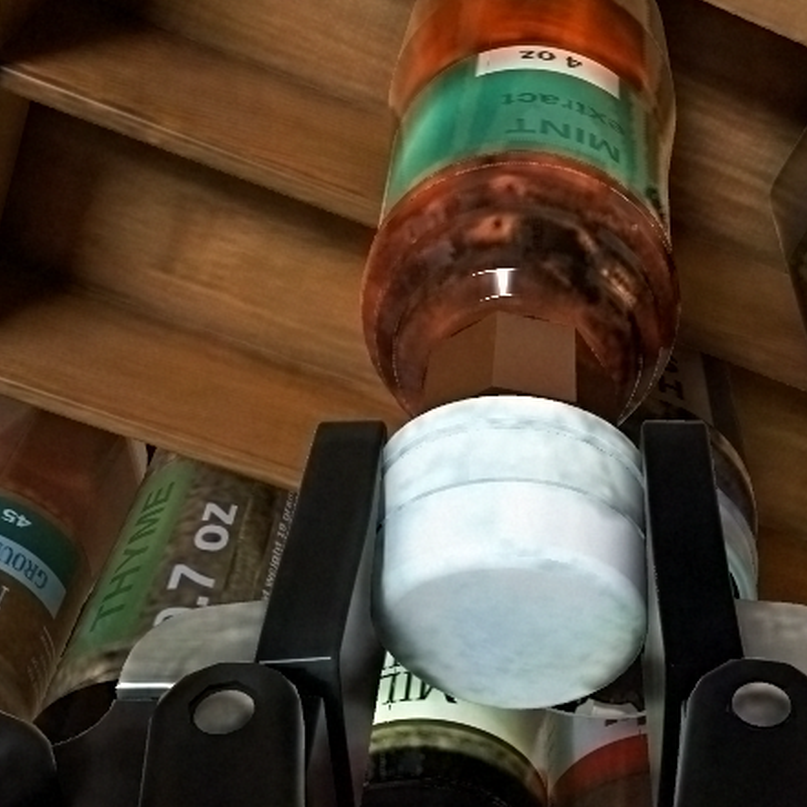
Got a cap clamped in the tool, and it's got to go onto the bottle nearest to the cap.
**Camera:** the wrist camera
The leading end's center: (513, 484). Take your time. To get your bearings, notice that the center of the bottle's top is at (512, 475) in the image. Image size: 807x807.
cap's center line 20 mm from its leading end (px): (508, 643)
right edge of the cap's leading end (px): (651, 488)
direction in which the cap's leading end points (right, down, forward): [-0.02, -0.69, 0.73]
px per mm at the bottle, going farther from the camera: 7.1
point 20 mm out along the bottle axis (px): (506, 595)
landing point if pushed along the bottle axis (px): (515, 446)
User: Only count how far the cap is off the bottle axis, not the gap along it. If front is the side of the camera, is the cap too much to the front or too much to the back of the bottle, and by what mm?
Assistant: Too much to the front, 4 mm.
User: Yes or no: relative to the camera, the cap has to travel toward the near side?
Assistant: No
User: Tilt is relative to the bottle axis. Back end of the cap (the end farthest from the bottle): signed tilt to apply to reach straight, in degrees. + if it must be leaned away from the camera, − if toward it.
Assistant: -13°
